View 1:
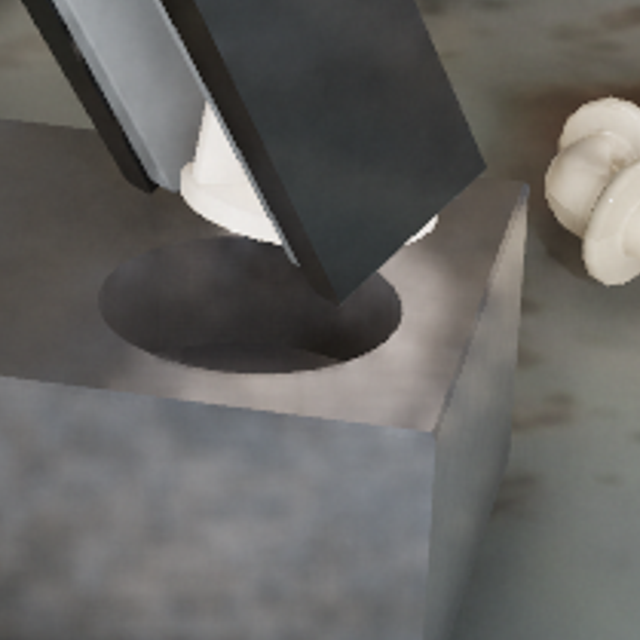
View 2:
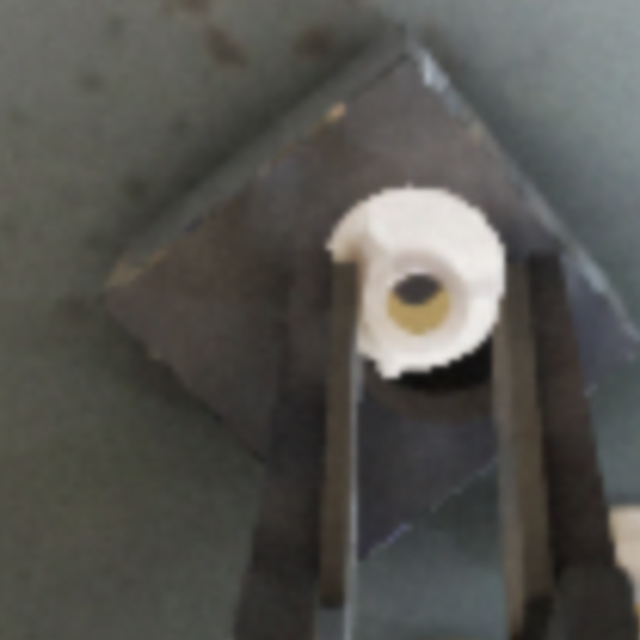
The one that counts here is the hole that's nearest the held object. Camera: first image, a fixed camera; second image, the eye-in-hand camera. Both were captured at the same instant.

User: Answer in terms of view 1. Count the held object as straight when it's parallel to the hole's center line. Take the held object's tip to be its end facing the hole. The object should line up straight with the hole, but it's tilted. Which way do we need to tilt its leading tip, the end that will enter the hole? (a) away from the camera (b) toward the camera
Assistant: a
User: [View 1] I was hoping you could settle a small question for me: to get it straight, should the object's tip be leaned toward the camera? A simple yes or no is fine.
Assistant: No
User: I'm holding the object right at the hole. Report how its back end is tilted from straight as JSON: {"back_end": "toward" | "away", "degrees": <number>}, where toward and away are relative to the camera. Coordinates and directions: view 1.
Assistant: {"back_end": "away", "degrees": 5.5}
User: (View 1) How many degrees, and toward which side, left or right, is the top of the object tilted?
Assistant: 5.0 degrees, right
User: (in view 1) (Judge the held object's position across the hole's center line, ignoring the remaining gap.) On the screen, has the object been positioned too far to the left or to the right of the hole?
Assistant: It has been positioned too far to the right.
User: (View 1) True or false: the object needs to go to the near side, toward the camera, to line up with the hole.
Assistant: True
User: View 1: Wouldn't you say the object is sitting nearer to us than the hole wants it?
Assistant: No
